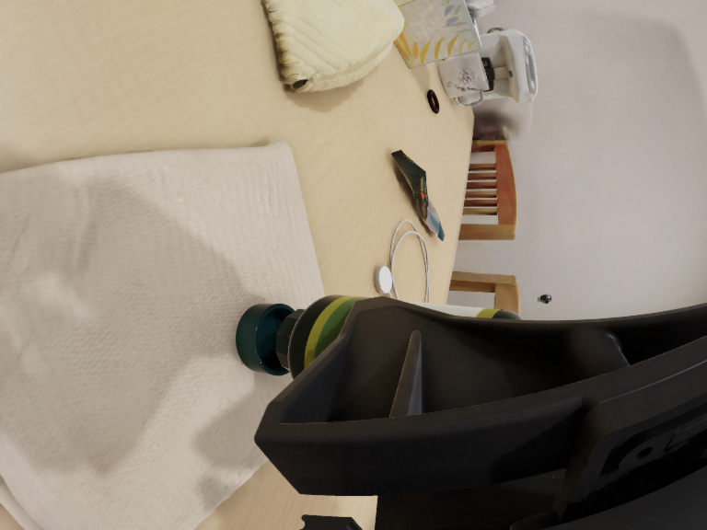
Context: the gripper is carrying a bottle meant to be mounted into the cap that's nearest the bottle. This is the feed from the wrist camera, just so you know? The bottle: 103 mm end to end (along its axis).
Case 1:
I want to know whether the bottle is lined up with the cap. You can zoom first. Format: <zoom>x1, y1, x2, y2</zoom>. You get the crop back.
<zoom>240, 270, 380, 410</zoom>
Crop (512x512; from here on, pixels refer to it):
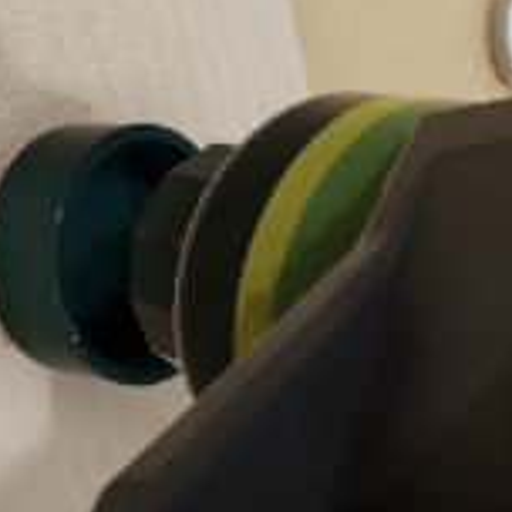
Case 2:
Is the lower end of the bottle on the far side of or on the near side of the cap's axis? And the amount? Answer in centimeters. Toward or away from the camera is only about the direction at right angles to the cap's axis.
near side, 0.22 cm
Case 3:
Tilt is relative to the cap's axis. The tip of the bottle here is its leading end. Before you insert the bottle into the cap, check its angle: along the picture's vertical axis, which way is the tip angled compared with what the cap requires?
Up
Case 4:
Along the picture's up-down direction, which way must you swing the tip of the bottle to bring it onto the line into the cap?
Downward
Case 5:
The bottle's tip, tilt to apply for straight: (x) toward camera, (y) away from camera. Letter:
x
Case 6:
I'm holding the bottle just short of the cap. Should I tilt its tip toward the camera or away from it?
Toward the camera.
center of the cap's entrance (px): (150, 255)
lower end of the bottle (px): (225, 260)
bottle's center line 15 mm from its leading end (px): (303, 280)
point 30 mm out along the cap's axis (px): (317, 269)
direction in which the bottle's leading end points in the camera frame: [-0.76, -0.02, 0.65]
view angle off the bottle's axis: 43 degrees
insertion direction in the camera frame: [-0.85, 0.07, 0.52]
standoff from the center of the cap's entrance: 1.62 cm
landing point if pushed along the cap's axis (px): (140, 253)
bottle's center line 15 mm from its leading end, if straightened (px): (315, 267)
